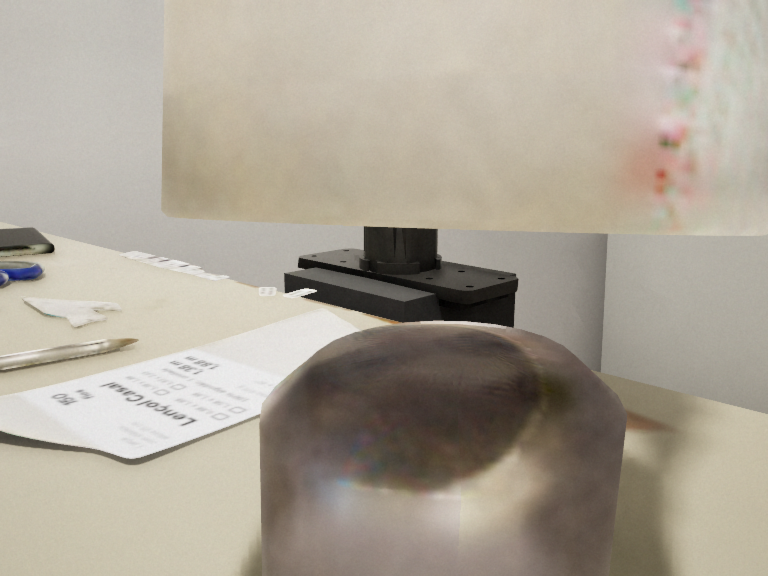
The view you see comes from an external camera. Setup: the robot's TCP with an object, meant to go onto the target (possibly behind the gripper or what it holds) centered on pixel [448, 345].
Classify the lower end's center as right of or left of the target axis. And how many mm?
2.1 mm right
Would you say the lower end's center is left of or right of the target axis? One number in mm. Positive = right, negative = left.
+2.1
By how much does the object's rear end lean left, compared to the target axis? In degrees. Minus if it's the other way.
-1
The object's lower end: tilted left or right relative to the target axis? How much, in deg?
1° left
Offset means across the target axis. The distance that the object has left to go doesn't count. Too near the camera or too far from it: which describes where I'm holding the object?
Too far from it.
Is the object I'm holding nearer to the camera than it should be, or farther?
It's farther than it should be.
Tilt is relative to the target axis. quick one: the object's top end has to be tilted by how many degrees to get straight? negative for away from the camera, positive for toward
+7°
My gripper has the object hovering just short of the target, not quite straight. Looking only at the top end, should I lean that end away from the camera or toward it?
Toward the camera.
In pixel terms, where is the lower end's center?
(461, 224)
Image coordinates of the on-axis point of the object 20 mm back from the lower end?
(466, 124)
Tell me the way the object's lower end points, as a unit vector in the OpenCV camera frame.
[-0.03, 0.99, 0.10]
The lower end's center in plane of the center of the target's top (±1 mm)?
No
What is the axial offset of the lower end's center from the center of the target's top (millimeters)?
23.4
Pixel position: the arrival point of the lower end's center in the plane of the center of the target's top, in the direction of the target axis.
(458, 333)
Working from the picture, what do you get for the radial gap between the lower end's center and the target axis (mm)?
8.6
